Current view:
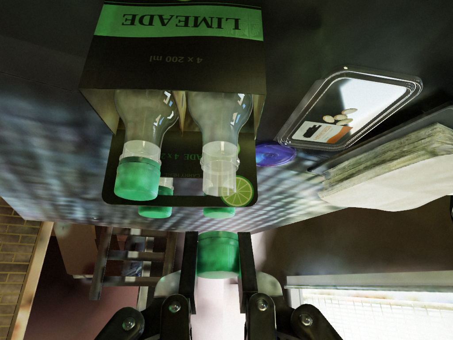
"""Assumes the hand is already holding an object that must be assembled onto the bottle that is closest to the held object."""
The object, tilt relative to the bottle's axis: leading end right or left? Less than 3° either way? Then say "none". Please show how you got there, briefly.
Leading end at [218, 237]
20 mm back along its center line: [218, 273]
If it were straight, that would be at [217, 274]
The difference has a component of 0.4 px right
At about 1.81 px/mm, that's 0.4 / 1.81 = 0.2 mm
Its rear end leans asin(0.2 / 20) = 1° that way, so its leading end points left
Final answer: none

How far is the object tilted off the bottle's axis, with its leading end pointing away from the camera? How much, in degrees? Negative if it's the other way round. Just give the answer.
9
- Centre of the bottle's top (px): [219, 191]
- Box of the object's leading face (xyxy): [196, 230, 239, 244]
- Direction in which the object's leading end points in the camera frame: [-0.01, -0.84, 0.54]
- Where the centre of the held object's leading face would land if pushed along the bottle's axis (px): [218, 192]
